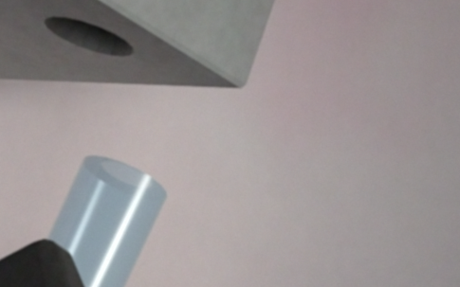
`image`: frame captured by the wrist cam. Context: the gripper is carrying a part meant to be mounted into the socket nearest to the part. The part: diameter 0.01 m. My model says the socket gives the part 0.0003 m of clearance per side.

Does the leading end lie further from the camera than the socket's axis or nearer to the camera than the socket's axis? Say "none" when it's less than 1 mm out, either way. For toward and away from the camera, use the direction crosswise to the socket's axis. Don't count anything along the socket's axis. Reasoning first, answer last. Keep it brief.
Leading end at [126, 174], socket at [88, 37]
Gap along the axis ≈ 13.6 mm
Pushed straight in, it lands at [167, 57]
Its miss has a component of 6.2 px nearer to the camera
Scale that way ≈ 2.46 px/mm
Offset = 6.2 / 2.46 = 2.5 mm
Answer: Nearer
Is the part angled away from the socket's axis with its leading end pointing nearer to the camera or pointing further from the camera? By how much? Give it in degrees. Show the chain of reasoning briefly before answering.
If it were straight, the part would be seen about 81° from end-on
It's seen about 73° from end-on
Its back end leans 81 - 73 = 8° nearer to the camera, so its leading end points further from the camera
Answer: 8 degrees further
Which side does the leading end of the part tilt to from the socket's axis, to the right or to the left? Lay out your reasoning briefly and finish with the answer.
Leading end at [126, 174]
10 mm back along its center line: [88, 256]
If it were straight, that would be at [96, 261]
The difference has a component of 9.6 px to the left
At about 9.34 px/mm, that's 9.6 / 9.34 = 1.0 mm
Its back end leans asin(1.0 / 10) = 6° that way, so its leading end points to the right
Answer: Right
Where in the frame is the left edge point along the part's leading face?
[84, 155]
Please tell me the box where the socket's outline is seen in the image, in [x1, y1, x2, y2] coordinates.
[44, 16, 133, 56]
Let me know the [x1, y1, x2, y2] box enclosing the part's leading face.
[84, 151, 168, 196]
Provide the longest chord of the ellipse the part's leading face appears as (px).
91
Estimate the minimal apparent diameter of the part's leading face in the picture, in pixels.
27
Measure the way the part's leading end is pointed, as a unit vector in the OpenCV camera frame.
[0.42, -0.89, 0.20]
